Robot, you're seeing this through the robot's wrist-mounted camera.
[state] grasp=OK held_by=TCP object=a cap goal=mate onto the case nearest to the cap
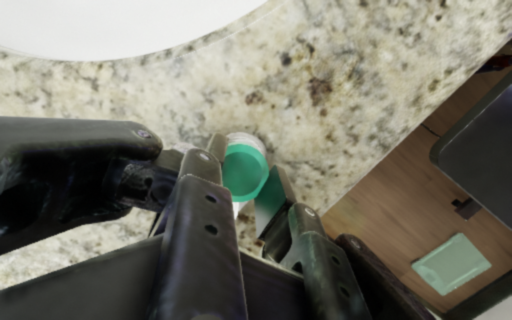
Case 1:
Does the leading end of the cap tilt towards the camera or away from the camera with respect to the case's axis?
Away

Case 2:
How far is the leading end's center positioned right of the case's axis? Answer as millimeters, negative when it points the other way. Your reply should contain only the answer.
-0.3

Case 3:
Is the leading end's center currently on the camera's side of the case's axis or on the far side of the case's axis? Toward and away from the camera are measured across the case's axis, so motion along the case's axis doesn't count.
Far side

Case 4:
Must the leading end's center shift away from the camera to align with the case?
No

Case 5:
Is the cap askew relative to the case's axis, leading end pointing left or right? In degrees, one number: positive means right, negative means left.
-5
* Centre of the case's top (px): (239, 163)
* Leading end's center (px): (238, 169)
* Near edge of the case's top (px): (243, 140)
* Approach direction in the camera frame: [-0.01, -0.36, 0.93]
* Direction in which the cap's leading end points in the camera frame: [-0.12, -0.23, 0.97]
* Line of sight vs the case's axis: 22 deg
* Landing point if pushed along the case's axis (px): (238, 167)
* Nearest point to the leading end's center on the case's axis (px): (239, 165)
